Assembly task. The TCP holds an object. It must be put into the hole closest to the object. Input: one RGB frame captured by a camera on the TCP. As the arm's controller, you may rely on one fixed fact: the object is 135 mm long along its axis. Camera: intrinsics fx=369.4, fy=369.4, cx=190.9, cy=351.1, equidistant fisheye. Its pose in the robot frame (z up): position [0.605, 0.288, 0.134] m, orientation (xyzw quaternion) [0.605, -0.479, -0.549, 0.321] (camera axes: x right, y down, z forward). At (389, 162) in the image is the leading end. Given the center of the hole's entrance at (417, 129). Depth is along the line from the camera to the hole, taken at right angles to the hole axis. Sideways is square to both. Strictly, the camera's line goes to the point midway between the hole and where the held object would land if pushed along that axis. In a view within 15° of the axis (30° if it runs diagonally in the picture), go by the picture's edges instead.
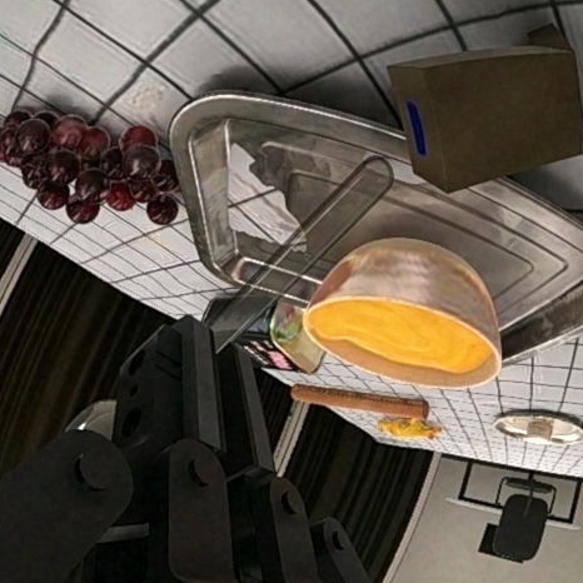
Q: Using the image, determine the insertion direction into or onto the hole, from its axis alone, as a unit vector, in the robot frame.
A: [0.30, -0.76, -0.57]

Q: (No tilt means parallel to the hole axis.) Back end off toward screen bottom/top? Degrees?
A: Toward screen bottom, 24.4°

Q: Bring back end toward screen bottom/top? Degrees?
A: Toward screen top, 24.4°

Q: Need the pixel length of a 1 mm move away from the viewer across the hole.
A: 1.8

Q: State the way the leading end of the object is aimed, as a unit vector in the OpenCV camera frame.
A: [0.64, -0.65, -0.40]

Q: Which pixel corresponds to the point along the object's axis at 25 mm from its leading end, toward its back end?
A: (320, 233)

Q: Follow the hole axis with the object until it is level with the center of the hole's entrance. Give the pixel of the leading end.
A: (428, 151)

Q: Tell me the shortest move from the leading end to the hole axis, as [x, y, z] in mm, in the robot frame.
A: [2.2, 3.8, -3.9]

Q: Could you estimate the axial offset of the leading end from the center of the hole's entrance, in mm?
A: 11.3 mm

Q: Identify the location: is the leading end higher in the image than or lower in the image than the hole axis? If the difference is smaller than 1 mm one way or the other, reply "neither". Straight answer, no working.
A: lower

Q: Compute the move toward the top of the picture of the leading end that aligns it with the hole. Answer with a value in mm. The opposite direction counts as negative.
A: 5.8

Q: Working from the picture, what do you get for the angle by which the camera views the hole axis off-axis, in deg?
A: 61.5°

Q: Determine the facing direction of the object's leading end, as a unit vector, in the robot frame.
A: [0.50, -0.44, -0.75]

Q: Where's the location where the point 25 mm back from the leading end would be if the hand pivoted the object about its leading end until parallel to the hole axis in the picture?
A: (294, 195)

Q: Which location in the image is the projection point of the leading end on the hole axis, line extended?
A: (379, 140)

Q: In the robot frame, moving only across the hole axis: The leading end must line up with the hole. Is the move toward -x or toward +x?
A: +x

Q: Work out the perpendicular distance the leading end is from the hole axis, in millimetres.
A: 5.9 mm
